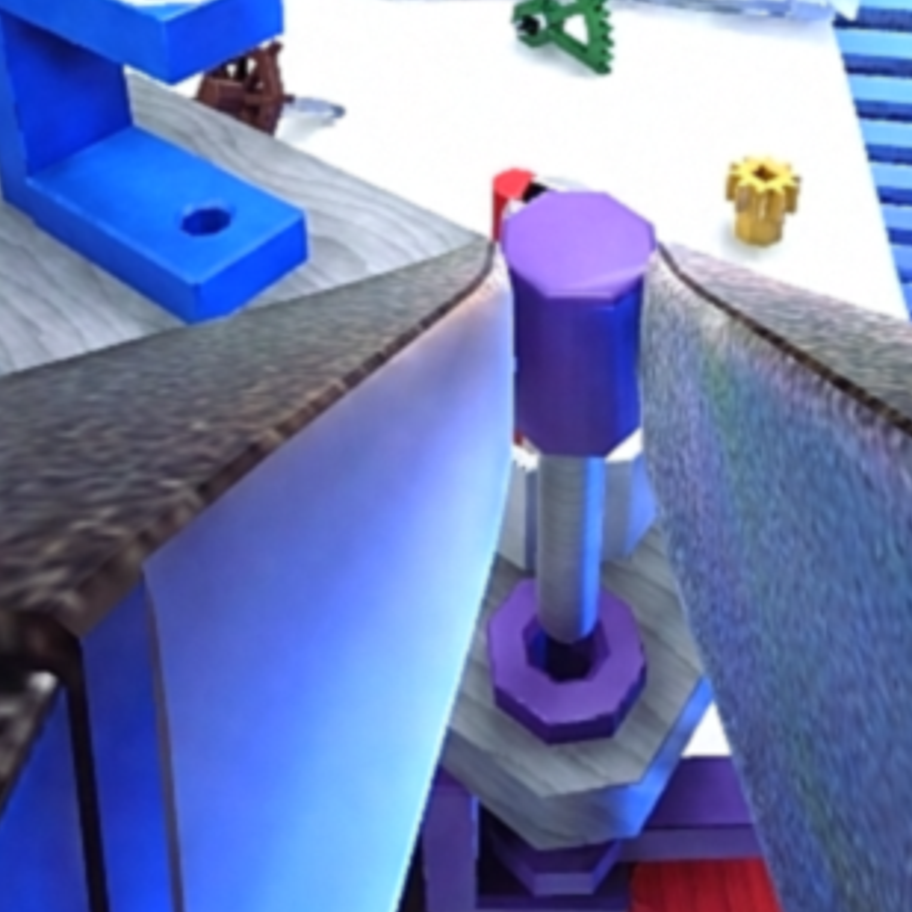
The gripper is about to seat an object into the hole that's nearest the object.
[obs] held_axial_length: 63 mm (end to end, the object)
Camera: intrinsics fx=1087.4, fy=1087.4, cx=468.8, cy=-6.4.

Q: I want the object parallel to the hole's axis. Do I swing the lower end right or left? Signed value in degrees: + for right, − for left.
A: 0

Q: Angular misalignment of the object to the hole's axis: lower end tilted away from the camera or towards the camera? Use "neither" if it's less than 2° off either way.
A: away

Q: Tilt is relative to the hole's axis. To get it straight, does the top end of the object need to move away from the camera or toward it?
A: Away

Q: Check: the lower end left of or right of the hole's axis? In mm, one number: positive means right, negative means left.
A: 0
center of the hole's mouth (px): (565, 642)
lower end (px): (565, 627)
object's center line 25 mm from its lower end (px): (570, 499)
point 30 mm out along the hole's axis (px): (574, 455)
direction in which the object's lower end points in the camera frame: [0.03, 0.85, 0.53]
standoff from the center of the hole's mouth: 2 mm
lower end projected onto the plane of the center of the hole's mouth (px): (565, 638)
